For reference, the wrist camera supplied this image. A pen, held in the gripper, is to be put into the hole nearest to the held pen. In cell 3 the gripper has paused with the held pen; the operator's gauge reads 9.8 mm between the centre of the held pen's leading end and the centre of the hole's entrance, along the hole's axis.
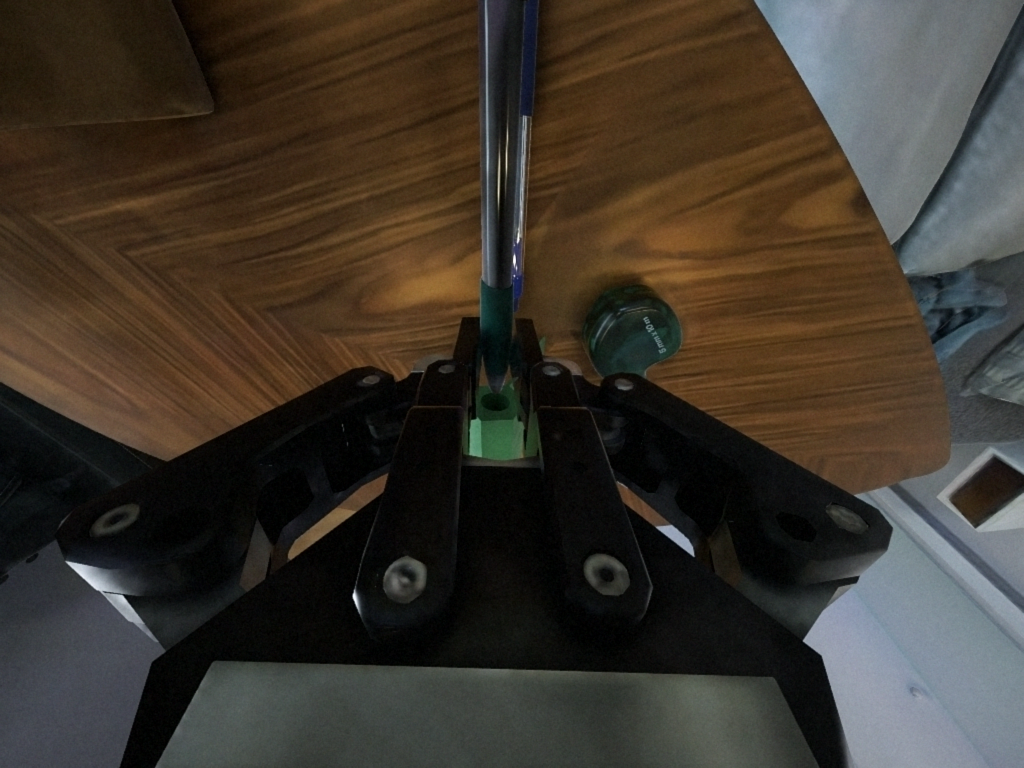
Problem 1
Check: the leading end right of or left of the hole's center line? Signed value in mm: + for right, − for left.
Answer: +0.1

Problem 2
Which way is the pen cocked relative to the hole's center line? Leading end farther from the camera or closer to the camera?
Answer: Farther

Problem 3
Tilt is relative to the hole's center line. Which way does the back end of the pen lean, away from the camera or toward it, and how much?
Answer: Toward the camera, 7 degrees.

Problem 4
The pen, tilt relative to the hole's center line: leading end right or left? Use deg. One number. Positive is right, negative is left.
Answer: -1

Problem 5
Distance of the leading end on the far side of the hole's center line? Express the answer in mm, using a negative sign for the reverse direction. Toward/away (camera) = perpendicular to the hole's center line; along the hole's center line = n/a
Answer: -4.6

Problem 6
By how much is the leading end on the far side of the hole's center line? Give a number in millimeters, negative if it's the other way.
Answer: -4.6
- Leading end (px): (495, 391)
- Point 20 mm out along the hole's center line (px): (495, 365)
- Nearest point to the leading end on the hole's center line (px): (495, 384)
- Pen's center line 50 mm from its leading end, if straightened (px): (496, 276)
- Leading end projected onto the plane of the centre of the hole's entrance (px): (495, 408)
